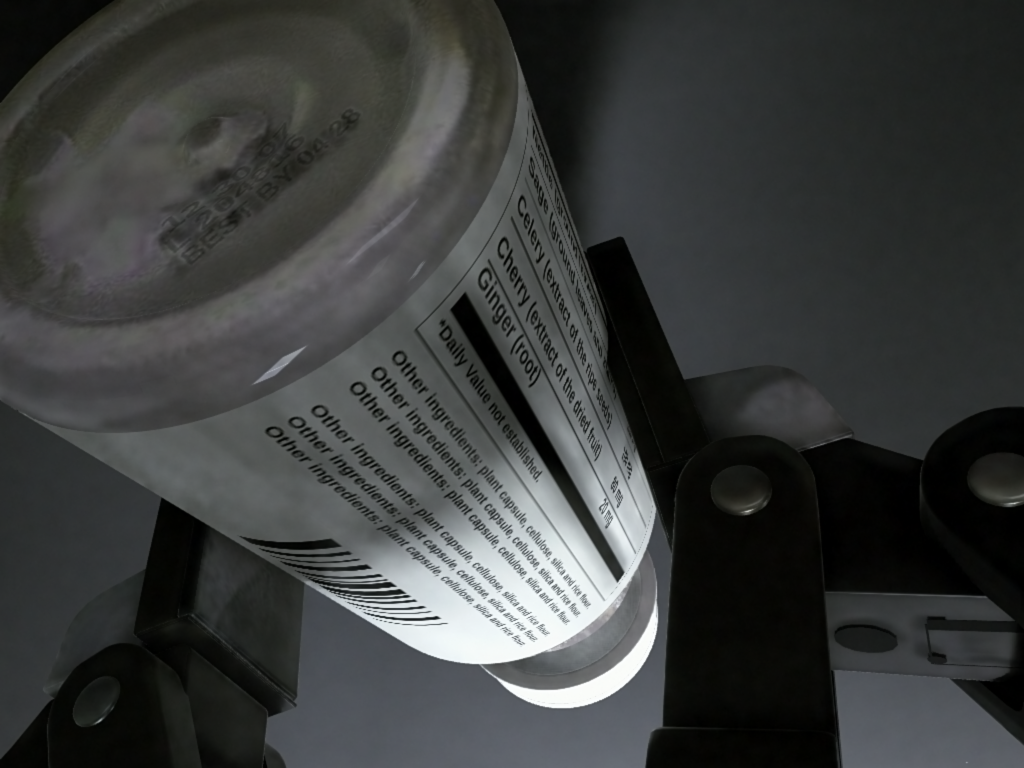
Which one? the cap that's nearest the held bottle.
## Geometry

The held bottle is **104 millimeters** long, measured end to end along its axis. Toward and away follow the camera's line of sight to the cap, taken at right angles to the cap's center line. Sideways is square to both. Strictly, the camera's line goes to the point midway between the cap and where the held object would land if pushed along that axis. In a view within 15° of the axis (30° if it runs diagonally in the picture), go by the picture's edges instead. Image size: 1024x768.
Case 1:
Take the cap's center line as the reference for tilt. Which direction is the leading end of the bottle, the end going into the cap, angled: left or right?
right

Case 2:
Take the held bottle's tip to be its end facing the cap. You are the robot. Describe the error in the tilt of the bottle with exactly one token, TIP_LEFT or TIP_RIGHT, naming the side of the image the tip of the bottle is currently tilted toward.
TIP_RIGHT

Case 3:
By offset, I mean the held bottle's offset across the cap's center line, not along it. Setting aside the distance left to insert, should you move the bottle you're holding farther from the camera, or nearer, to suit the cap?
Farther

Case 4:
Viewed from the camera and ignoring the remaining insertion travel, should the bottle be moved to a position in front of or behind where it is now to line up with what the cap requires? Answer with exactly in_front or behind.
behind

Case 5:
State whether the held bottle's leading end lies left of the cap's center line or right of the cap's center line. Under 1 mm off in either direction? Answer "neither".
neither

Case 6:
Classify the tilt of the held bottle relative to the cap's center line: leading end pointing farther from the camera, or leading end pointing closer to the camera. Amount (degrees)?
Farther, 10 deg

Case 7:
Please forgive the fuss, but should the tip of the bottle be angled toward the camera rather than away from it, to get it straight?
Yes

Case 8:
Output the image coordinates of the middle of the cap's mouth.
(553, 589)

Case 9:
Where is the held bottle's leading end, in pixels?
(538, 551)

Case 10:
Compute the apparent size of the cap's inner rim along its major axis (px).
176 px

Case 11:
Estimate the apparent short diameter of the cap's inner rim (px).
156 px

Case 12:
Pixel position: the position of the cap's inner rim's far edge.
(522, 523)

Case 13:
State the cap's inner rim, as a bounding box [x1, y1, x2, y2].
[469, 514, 641, 675]

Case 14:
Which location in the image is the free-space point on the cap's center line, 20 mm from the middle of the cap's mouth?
(530, 538)

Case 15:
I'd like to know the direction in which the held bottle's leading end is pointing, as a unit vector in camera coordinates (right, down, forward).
[0.28, 0.48, 0.83]

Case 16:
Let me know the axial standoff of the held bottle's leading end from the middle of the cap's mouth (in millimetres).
22.8 mm

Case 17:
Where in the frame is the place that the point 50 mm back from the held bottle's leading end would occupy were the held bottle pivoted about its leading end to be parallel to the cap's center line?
(452, 366)

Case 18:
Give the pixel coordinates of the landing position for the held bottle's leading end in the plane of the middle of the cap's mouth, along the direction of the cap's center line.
(564, 609)
